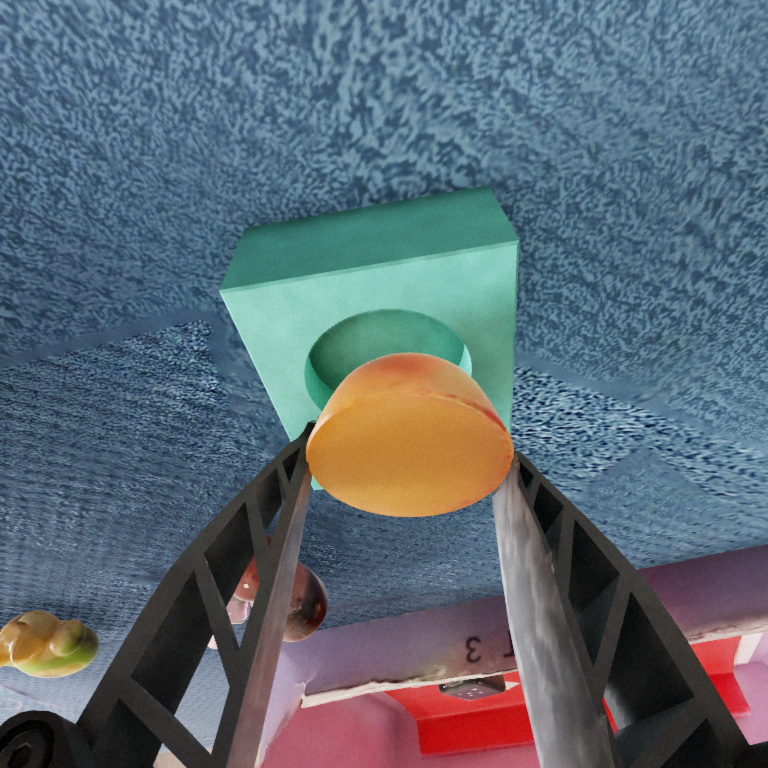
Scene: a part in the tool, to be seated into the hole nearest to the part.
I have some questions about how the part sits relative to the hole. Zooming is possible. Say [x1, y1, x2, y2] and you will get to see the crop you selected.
[220, 170, 600, 550]
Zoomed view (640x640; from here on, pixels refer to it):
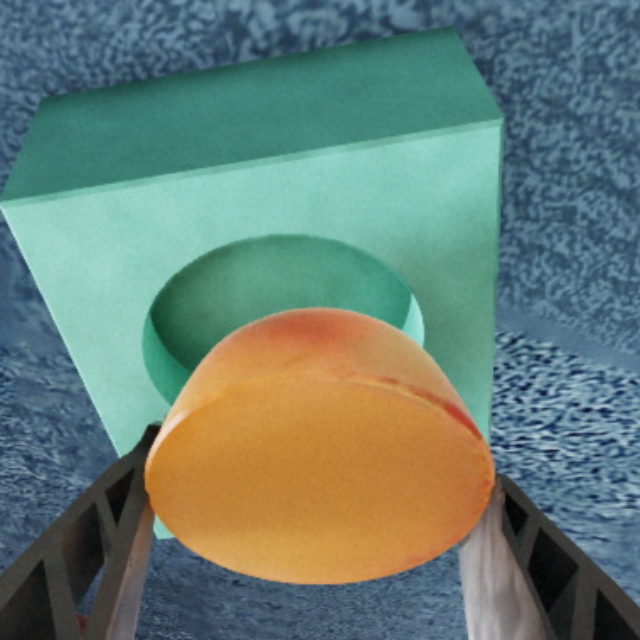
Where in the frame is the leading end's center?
(316, 392)
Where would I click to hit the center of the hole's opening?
(283, 351)
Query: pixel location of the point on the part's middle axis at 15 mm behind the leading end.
(317, 485)
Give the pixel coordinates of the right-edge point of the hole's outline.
(423, 339)
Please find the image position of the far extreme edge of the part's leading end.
(321, 466)
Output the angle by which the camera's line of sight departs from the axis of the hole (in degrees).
43°
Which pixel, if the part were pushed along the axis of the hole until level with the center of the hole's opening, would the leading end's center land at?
(312, 353)
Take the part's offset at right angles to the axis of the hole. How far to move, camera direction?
1 mm toward the camera.
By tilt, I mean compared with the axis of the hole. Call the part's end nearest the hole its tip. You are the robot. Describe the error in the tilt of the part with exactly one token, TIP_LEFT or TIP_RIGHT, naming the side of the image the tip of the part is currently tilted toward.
TIP_RIGHT
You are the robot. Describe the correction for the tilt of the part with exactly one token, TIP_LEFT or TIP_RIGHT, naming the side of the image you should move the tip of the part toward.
TIP_LEFT
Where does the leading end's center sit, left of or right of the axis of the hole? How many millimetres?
Right, 4 mm
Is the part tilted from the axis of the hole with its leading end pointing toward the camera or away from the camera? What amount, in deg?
Toward, 1°
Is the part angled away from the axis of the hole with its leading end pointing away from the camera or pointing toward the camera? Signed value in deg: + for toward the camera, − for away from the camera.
1
